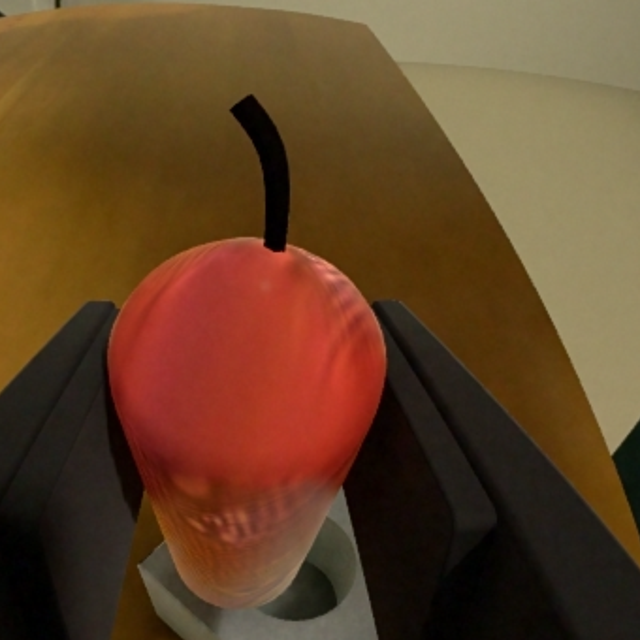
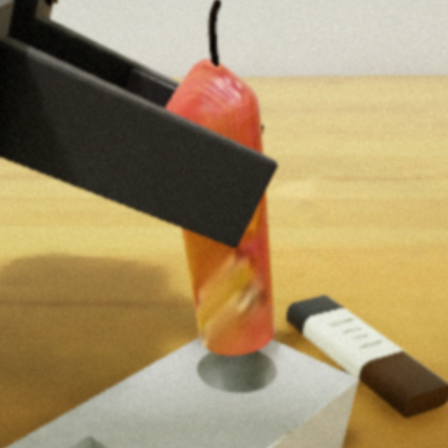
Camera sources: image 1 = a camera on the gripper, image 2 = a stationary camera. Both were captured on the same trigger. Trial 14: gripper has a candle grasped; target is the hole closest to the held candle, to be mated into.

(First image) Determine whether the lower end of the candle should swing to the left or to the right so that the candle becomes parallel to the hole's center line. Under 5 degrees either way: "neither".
neither
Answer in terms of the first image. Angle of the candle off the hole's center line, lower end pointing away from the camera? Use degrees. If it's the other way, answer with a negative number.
+9
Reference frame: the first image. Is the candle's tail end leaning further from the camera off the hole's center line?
no
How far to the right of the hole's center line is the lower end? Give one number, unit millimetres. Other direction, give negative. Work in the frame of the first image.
-11.9
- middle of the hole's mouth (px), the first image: (293, 561)
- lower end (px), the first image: (237, 547)
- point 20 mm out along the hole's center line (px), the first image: (303, 518)
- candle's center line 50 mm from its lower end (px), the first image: (239, 440)
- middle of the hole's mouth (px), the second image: (236, 369)
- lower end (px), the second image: (237, 334)
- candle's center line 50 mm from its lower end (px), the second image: (221, 186)
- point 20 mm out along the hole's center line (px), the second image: (241, 316)
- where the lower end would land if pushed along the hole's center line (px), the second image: (236, 349)
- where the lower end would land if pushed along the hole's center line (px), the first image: (237, 559)
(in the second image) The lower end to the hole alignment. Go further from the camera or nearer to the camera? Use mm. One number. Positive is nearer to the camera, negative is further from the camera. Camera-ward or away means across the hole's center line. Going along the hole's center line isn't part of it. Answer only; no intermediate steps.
+11.9
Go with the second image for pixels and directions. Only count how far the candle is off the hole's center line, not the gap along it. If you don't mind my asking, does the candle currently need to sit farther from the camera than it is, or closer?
closer
